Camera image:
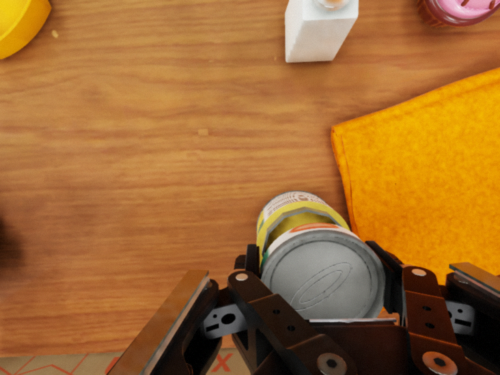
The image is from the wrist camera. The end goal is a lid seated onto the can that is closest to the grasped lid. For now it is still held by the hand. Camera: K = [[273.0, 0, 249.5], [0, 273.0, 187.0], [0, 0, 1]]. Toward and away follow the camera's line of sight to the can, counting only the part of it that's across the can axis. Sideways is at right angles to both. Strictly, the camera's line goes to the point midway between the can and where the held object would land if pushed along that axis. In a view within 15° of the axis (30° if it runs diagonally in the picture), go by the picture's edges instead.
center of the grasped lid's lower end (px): (316, 276)
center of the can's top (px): (306, 253)
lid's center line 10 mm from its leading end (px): (320, 287)
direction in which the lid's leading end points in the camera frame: [0.03, -0.22, 0.97]
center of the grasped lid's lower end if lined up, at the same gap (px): (313, 268)
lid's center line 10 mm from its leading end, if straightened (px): (320, 286)
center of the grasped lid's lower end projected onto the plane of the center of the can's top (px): (309, 261)
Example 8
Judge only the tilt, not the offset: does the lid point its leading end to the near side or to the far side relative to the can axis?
near side
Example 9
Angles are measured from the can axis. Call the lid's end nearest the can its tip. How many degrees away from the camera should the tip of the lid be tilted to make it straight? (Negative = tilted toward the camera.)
4°
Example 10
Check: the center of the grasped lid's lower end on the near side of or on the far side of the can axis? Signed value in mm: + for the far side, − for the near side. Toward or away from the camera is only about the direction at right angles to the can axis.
5.1
